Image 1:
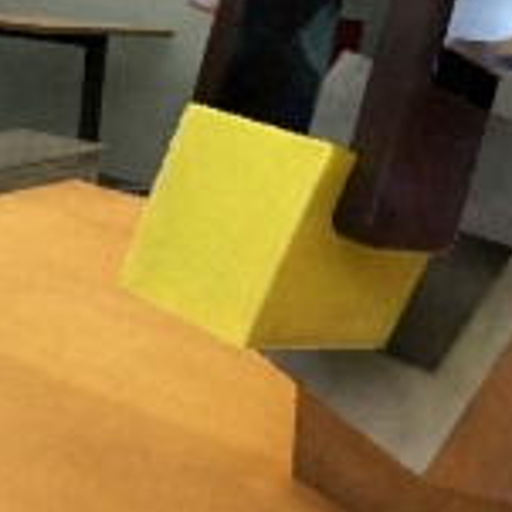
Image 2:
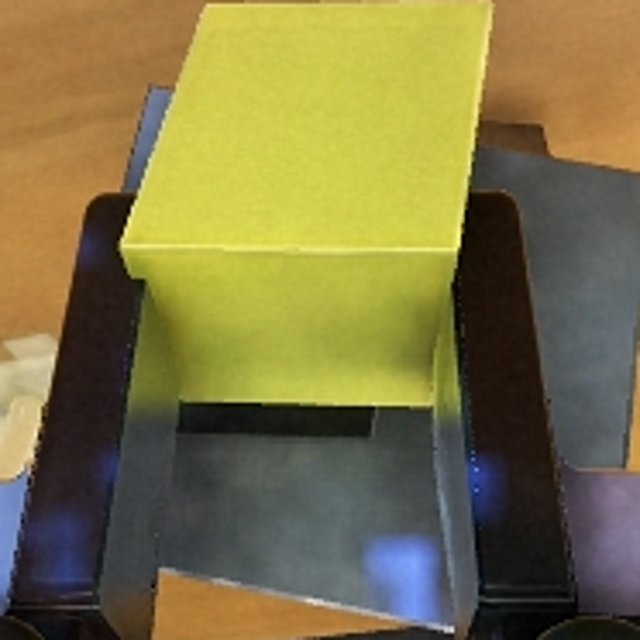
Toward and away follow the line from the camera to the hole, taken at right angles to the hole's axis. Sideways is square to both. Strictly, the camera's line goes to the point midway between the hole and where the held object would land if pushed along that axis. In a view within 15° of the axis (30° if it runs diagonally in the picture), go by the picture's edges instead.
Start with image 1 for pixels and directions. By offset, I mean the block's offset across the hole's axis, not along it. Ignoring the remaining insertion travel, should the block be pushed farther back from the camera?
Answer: No.

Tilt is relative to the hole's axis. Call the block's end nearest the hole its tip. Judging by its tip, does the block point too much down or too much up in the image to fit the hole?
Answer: up

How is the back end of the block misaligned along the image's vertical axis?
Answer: Tilted down
